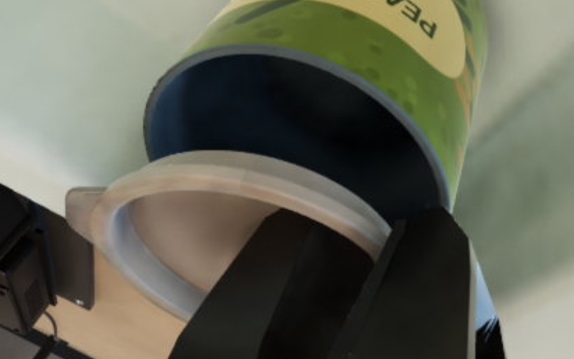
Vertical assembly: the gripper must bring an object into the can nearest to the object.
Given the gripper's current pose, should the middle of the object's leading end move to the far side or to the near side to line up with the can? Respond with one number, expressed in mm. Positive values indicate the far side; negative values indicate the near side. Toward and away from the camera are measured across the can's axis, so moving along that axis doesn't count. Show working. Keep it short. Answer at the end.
Leading end at (262, 250), can at (285, 196)
Gap along the axis ≈ 7.0 mm
Pushed straight in, it lands at (275, 226)
Its miss has a component of 30.7 px to the far side
Scale that way ≈ 2.94 px/mm
Offset = 30.7 / 2.94 = 10.4 mm
So: -10.4
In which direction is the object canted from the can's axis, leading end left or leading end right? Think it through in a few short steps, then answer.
Leading end at (262, 250)
10 mm back along its center line: (249, 291)
If it were straight, that would be at (243, 288)
The difference has a component of 7.0 px right
At about 5.04 px/mm, that's 7.0 / 5.04 = 1.4 mm
Its back end leans asin(1.4 / 10) = 8° that way, so its leading end points left
So: Left
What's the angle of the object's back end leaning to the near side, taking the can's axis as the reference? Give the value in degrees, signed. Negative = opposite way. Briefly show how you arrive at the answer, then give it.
If it were straight, the object would be seen about 57° from end-on
It's seen about 59° from end-on
Its back end leans 59 - 57 = 2° to the far side, so its leading end points to the near side
So: -2
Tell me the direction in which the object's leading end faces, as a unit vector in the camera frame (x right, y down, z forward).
[0.23, -0.82, 0.53]
